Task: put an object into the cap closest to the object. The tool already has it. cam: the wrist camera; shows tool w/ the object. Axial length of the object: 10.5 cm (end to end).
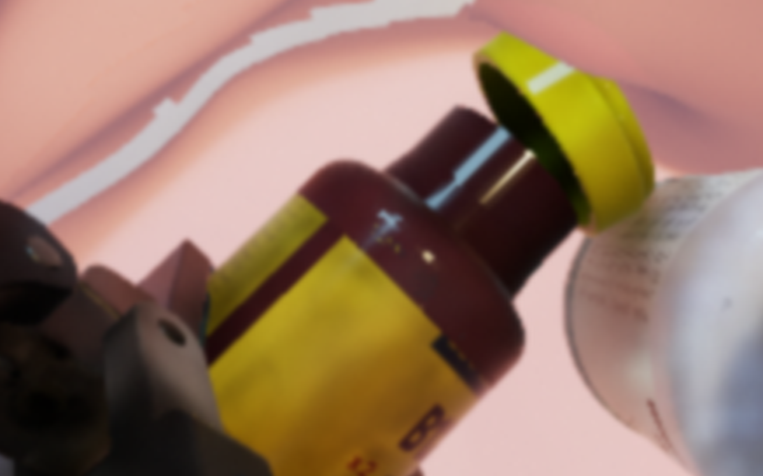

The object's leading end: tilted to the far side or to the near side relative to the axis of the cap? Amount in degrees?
6° to the far side
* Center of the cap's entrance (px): [532, 145]
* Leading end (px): [512, 169]
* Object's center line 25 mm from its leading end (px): [415, 266]
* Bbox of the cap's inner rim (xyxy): [478, 62, 590, 226]
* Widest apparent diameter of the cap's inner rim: 195 px
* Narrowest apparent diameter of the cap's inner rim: 39 px
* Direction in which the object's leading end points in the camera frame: [0.71, -0.70, 0.13]
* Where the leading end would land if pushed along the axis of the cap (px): [537, 153]
